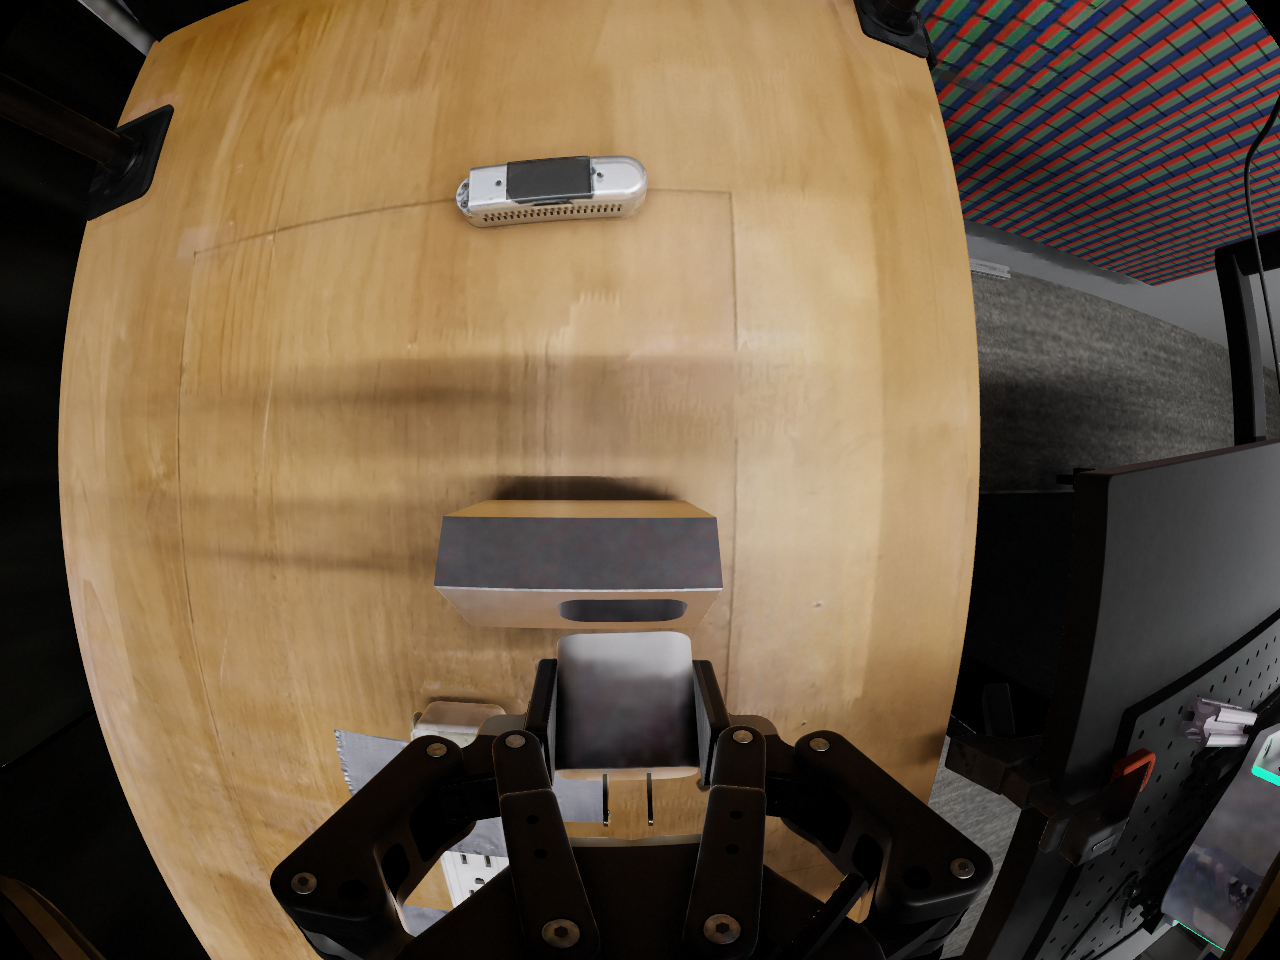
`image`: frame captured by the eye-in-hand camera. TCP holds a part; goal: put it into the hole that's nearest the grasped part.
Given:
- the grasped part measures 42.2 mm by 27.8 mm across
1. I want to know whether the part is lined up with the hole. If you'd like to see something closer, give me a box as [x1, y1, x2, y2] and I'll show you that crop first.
[420, 530, 850, 960]
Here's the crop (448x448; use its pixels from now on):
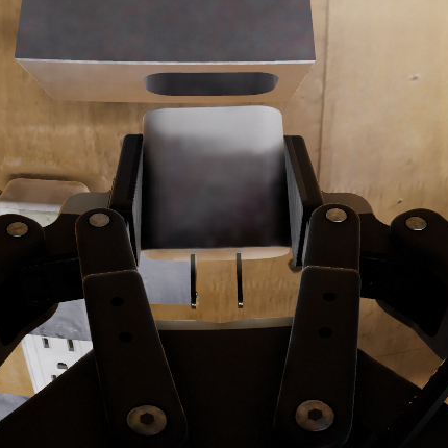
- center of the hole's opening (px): (210, 85)
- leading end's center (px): (212, 122)
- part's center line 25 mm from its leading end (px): (214, 200)
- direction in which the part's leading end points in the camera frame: [-0.03, -0.77, 0.63]
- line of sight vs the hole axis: 75°
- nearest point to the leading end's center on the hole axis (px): (211, 126)
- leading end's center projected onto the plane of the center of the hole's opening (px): (212, 79)
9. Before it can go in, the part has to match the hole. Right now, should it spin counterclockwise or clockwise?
clockwise
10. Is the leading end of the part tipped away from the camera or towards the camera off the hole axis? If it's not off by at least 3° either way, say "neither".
away
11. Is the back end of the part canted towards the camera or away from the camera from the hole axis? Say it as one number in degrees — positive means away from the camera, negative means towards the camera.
-10
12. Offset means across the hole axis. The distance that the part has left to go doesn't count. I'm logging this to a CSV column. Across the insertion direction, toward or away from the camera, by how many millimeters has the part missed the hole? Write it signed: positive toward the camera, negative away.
6.5
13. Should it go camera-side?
No.
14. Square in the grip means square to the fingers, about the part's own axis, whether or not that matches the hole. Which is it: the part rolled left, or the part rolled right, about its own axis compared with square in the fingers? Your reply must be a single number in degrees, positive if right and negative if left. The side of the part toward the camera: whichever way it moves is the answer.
-4
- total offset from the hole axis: 6.5 mm
